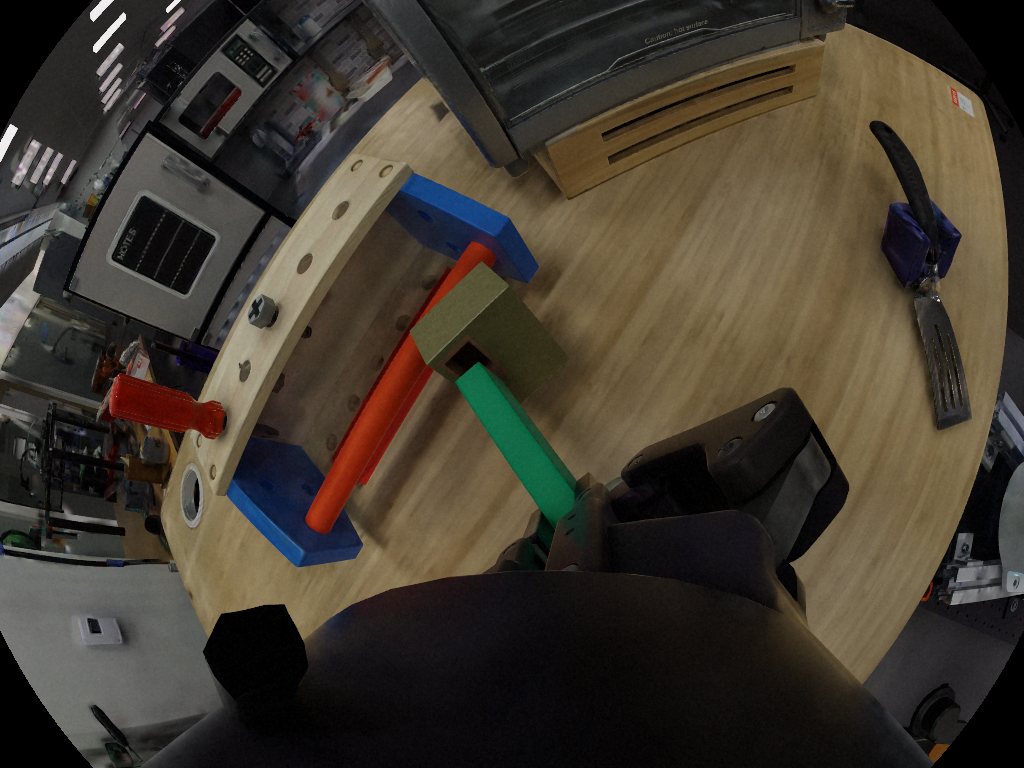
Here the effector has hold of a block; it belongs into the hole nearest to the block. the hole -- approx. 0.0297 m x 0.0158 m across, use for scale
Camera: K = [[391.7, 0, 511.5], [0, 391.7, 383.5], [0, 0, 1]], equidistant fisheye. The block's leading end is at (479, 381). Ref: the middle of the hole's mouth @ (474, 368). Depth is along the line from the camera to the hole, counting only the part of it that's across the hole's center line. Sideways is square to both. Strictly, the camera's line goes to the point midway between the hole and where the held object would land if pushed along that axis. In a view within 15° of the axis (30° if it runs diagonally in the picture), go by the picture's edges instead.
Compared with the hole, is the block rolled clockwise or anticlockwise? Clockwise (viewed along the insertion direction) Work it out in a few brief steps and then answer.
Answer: Across its leading end, its midline runs from (468, 390) to (491, 371)
Matched to the hole, that would run from (468, 390) to (490, 371)
So it's rolled about 2° clockwise
Answer: clockwise
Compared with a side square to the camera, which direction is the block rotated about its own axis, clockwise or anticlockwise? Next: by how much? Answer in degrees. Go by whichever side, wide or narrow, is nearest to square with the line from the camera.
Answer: anticlockwise, 10°
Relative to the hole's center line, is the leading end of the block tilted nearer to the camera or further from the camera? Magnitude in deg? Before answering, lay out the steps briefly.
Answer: If it were straight, the block would be seen about 44° from end-on
It's seen about 59° from end-on
Its back end leans 59 - 44 = 15° further from the camera, so its leading end points nearer to the camera
Answer: nearer, 15°
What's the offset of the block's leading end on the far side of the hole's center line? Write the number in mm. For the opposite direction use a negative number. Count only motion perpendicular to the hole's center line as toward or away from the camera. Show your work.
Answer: Leading end at (479, 381), hole at (474, 368)
Gap along the axis ≈ 4.2 mm
Pushed straight in, it lands at (476, 376)
Its miss has a component of 7.3 px further from the camera
Scale that way ≈ 1.5 px/mm
Offset = 7.3 / 1.5 = 4.9 mm
Answer: 4.9
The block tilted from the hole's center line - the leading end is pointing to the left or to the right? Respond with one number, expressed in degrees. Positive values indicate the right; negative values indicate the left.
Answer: -1
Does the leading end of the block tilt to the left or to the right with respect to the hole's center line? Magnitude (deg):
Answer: left, 1°
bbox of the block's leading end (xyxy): [454, 360, 502, 398]
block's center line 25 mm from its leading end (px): (506, 419)
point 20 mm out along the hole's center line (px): (491, 392)
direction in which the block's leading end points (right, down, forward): [-0.53, -0.71, 0.46]
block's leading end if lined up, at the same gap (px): (478, 373)
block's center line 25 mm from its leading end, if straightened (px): (501, 413)
